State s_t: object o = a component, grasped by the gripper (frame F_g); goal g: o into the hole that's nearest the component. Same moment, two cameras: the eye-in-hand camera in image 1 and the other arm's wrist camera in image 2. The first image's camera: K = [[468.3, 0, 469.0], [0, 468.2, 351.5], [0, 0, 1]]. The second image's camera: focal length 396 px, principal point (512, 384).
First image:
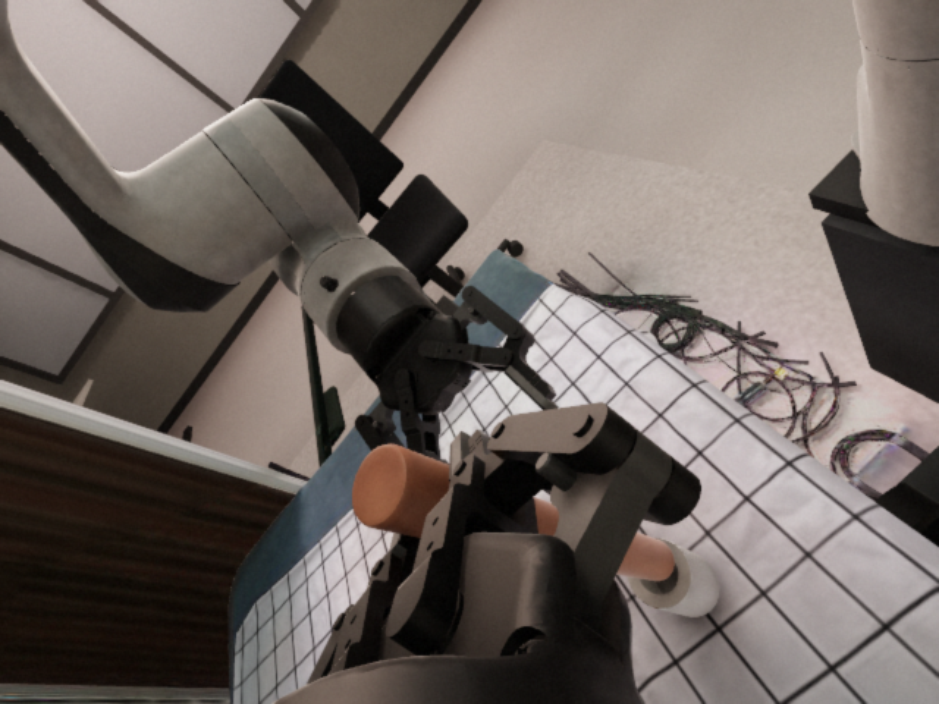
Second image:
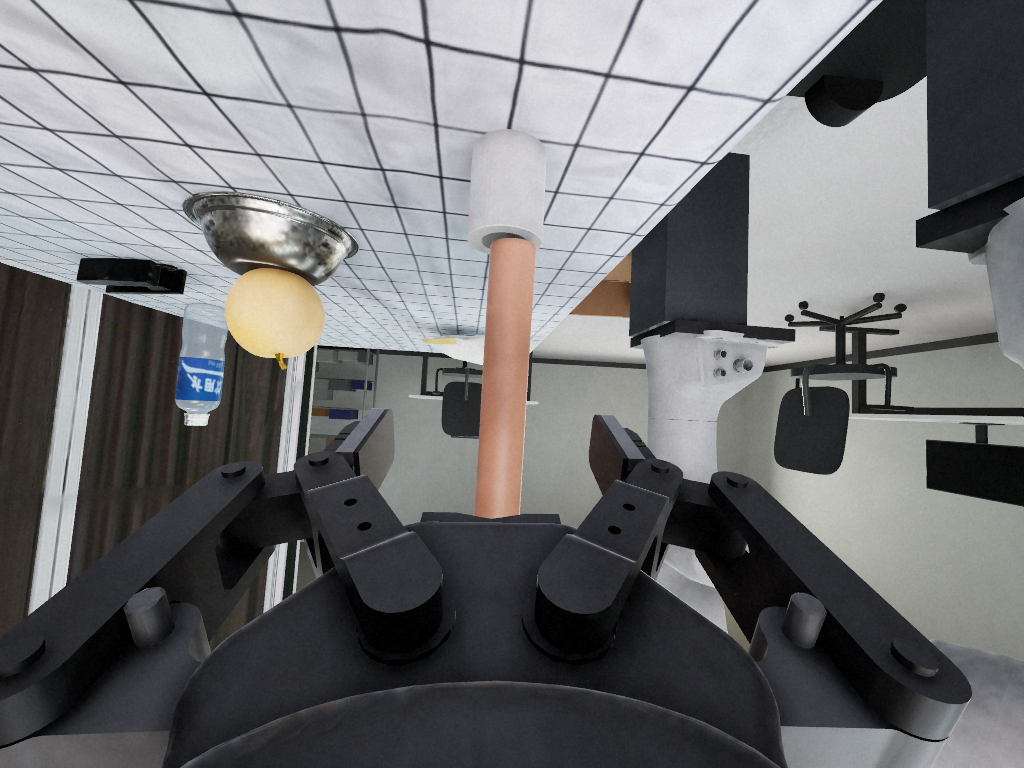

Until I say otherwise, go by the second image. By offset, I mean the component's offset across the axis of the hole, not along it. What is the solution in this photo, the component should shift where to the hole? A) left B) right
A
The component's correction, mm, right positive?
-5.0 mm
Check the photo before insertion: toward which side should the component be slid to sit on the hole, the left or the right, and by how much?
The left, 5.0 mm
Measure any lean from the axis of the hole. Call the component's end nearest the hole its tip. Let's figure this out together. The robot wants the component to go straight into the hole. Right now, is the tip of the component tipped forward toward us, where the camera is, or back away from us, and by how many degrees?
Forward toward us, 5 degrees.
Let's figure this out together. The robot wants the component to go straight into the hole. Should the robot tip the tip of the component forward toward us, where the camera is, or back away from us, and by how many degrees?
Back away from us, 5 degrees.
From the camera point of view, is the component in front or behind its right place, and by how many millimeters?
In front, 5.0 mm
